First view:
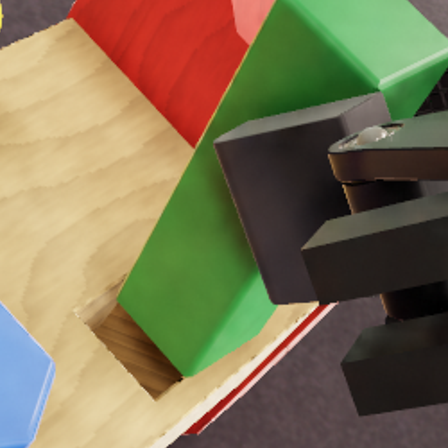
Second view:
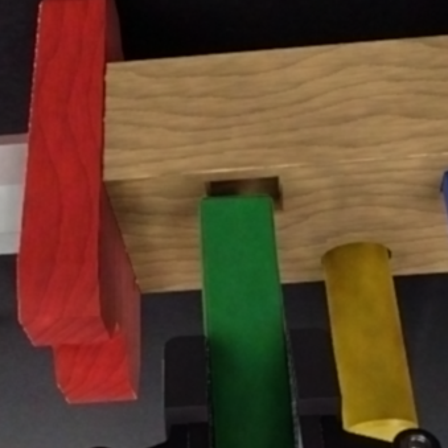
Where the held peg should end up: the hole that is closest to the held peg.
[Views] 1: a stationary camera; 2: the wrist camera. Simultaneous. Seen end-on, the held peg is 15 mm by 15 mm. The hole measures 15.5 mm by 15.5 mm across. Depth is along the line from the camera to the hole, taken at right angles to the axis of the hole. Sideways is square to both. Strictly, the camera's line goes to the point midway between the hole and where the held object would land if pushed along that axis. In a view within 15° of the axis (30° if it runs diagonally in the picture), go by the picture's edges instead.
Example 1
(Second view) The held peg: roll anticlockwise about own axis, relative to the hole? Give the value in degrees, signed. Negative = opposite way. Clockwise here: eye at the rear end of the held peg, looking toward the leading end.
-5
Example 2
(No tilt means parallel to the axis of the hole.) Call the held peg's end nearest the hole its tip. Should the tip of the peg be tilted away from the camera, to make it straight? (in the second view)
Yes
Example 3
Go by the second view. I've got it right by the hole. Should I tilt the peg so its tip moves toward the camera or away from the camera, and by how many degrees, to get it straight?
Tip away from the camera, 6°
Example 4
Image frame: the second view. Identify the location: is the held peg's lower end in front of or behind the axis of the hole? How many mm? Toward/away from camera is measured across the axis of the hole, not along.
In front, 2.2 mm
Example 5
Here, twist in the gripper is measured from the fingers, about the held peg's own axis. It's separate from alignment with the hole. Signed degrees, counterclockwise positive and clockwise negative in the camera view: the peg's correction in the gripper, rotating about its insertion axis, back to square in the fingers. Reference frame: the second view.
3°
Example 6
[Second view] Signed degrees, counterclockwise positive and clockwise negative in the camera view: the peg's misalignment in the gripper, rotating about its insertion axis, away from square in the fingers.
-3°
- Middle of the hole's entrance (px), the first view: [153, 326]
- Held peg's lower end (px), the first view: [186, 318]
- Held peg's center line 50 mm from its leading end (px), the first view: [355, 46]
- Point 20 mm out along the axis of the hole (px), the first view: [219, 246]
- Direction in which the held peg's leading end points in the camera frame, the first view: [-0.38, 0.58, 0.72]
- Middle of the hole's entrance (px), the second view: [244, 197]
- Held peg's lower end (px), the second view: [234, 208]
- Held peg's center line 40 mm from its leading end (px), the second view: [249, 409]
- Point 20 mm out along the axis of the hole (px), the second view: [251, 286]
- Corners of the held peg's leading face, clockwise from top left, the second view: [199, 195], [272, 192], [267, 219], [198, 222]
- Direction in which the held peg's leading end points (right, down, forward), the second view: [-0.05, -0.83, 0.55]
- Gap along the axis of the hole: 3.5 mm
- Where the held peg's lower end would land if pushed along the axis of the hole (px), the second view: [233, 193]
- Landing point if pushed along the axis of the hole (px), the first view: [175, 330]
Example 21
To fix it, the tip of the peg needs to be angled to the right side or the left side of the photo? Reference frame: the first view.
It needs to be angled to the left side.
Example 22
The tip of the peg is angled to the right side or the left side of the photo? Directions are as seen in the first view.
It is angled to the right side.
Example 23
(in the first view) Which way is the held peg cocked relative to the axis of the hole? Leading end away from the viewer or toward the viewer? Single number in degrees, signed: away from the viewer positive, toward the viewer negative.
-1
